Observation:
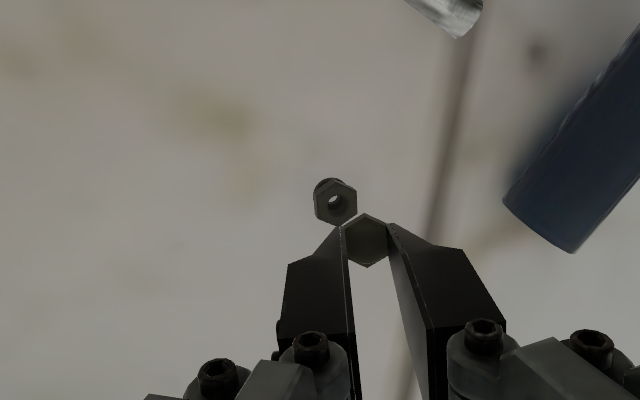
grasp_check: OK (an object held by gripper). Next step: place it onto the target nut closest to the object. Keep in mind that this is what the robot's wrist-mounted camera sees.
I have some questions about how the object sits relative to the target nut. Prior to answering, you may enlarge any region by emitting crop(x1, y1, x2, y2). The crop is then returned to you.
crop(300, 150, 430, 280)
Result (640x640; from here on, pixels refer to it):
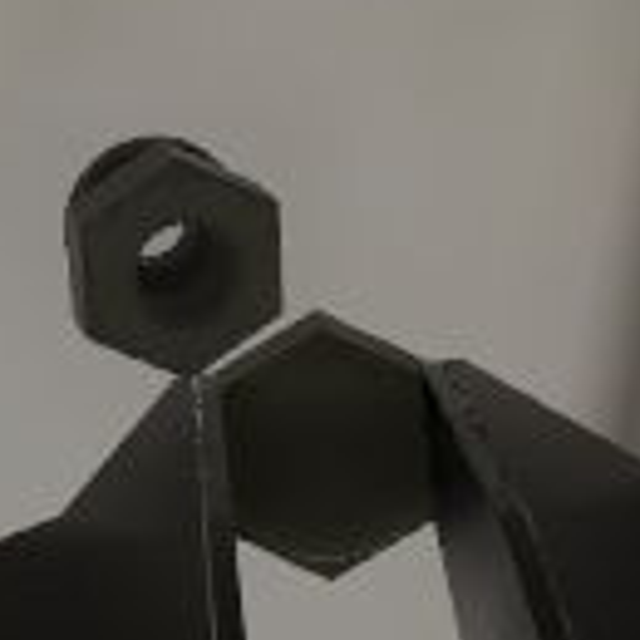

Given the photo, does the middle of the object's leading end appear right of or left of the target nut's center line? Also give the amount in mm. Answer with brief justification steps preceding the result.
Leading end at (320, 429), target nut at (186, 273)
Gap along the axis ≈ 30.5 mm
Pushed straight on, it lands at (186, 276)
Its miss has a component of 0.4 px left
Scale that way ≈ 14.28 px/mm
Offset = 0.4 / 14.28 = 0.0 mm
Answer: 0.0 mm

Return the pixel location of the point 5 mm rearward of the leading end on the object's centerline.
(327, 463)

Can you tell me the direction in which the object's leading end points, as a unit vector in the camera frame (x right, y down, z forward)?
[0.00, -0.30, 0.96]

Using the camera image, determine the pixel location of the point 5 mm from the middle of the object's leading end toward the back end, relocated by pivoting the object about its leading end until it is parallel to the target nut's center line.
(347, 461)
